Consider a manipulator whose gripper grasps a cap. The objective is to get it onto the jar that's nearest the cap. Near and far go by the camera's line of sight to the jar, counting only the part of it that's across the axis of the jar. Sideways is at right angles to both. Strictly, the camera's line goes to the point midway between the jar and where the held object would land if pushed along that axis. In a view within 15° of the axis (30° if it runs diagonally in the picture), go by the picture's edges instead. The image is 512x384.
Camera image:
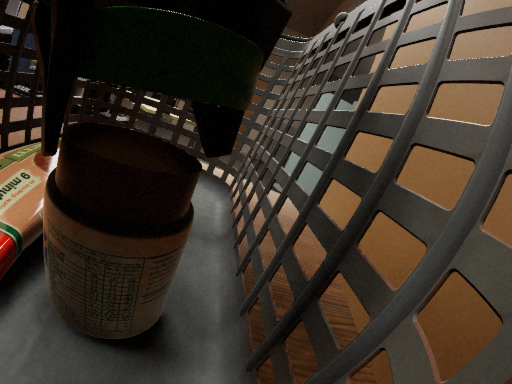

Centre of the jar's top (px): [134, 143]
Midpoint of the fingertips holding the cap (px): [151, 150]
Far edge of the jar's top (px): [139, 131]
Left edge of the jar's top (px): [67, 124]
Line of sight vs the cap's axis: 87 degrees
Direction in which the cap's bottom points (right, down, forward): [-0.30, 0.89, 0.35]
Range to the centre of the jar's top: 10.4 cm
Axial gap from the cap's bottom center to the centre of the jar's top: 24 mm
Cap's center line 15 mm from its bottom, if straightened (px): [177, 50]
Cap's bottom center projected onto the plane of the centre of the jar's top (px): [140, 149]

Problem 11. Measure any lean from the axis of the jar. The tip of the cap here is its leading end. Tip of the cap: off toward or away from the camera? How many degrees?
Away, 3°

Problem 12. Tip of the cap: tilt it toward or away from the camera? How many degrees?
Toward, 3°

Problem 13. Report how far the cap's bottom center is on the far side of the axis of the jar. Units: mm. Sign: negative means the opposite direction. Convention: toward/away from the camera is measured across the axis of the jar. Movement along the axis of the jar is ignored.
-6

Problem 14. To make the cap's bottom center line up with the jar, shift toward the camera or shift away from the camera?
Away

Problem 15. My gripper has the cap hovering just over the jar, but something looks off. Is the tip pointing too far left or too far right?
Too far right.
